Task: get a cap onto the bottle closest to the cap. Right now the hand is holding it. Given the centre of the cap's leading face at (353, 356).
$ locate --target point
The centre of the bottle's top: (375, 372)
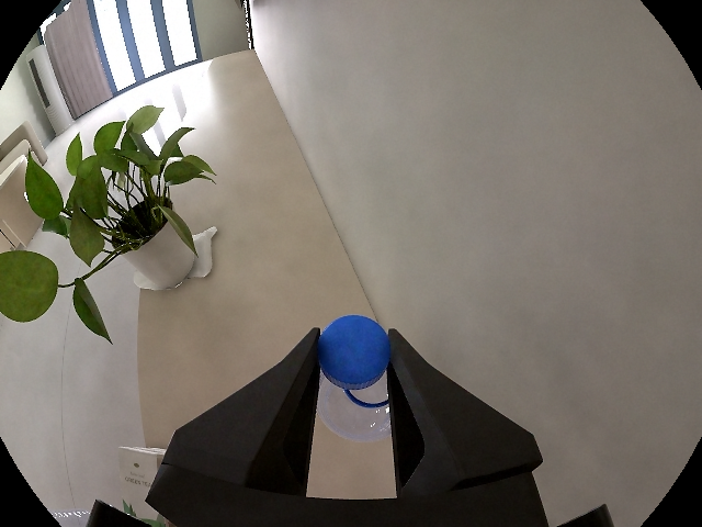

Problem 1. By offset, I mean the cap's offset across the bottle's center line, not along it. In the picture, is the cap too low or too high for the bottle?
It's too high in the picture.
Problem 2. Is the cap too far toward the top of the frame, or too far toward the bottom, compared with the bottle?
Too far toward the top
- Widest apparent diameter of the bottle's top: 58 px
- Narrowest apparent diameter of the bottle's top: 55 px
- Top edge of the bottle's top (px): (374, 345)
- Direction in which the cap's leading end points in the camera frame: [-0.01, 0.58, 0.82]
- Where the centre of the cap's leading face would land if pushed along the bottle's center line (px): (353, 360)
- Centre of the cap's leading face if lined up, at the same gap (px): (376, 369)
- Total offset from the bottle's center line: 11.4 mm
